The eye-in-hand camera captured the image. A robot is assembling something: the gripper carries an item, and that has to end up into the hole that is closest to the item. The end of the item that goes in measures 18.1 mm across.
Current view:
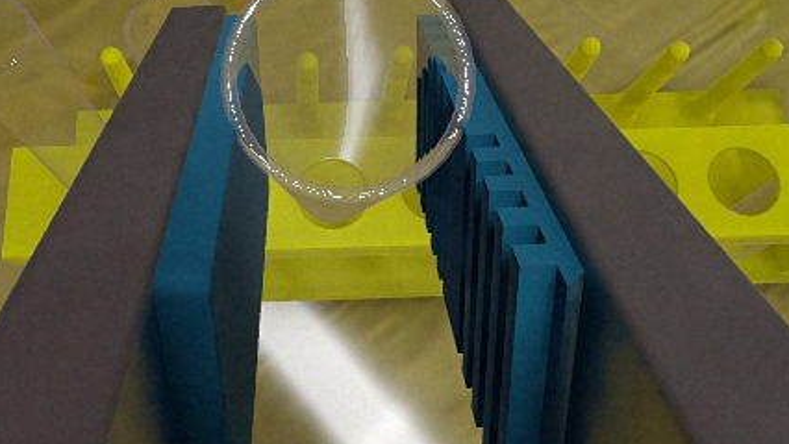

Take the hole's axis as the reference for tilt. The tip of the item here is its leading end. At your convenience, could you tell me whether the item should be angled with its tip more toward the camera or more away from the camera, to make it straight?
Toward
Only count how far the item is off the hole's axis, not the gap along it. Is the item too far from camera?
No
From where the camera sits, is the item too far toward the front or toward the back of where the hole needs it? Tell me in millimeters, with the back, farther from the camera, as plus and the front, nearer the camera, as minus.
-2 mm
